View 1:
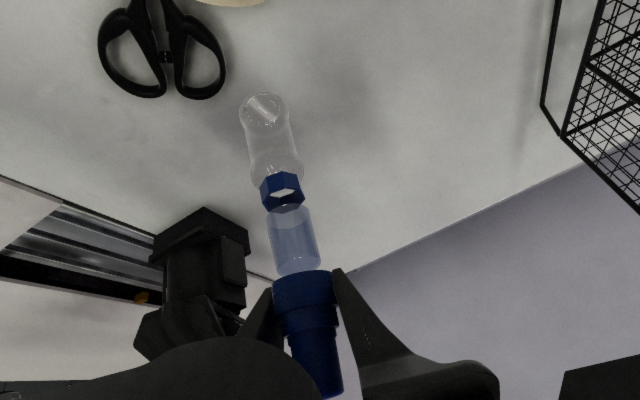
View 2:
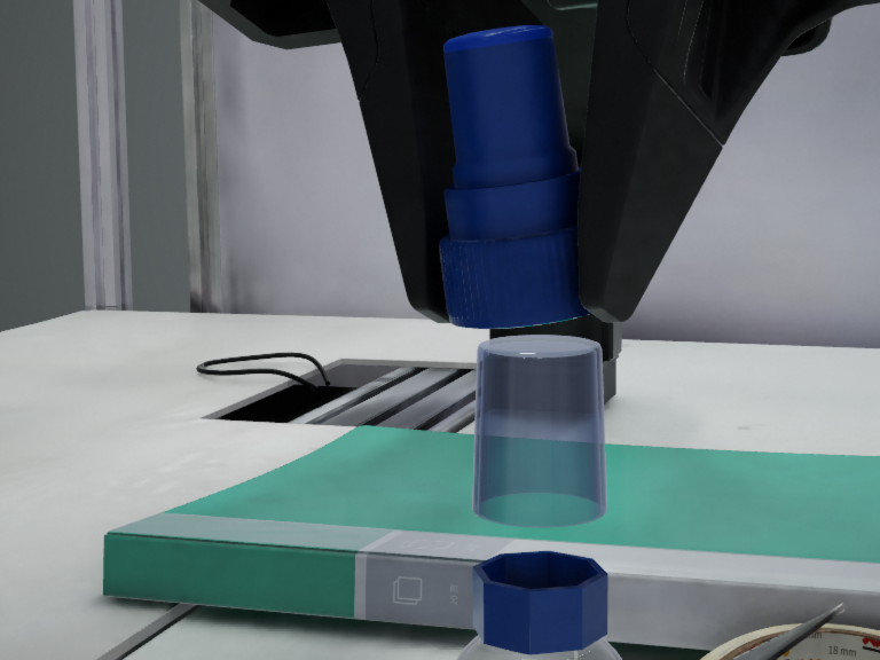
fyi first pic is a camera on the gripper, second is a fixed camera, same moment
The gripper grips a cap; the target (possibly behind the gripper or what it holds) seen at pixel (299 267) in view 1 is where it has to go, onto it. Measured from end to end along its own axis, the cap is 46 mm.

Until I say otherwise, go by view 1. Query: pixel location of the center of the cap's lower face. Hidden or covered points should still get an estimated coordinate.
(302, 280)

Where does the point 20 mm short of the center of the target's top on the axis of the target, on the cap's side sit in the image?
(309, 311)

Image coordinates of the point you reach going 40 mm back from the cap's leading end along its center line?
(319, 382)

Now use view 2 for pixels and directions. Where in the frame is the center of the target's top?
(539, 342)

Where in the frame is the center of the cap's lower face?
(533, 310)

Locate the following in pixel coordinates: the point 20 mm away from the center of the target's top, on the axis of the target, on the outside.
(539, 222)

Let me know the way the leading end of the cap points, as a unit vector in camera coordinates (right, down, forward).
[0.14, 0.97, 0.18]

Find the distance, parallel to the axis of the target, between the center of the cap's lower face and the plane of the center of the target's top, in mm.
5.5 mm

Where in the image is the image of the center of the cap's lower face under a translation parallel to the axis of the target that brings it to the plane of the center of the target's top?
(534, 344)

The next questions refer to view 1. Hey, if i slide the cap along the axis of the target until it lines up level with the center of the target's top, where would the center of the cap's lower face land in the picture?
(300, 269)

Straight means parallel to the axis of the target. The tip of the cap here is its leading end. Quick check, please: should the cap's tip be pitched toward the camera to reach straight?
No

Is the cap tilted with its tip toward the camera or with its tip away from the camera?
It's tilted 7° with its tip toward the camera.

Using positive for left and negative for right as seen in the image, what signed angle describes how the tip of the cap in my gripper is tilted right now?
-4°

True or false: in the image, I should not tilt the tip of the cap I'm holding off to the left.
False

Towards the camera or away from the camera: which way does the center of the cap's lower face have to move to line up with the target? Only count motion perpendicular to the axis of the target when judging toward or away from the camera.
towards

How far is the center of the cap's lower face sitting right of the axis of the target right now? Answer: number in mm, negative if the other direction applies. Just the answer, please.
0.3

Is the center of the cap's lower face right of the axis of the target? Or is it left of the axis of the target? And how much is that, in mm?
right, 0.3 mm
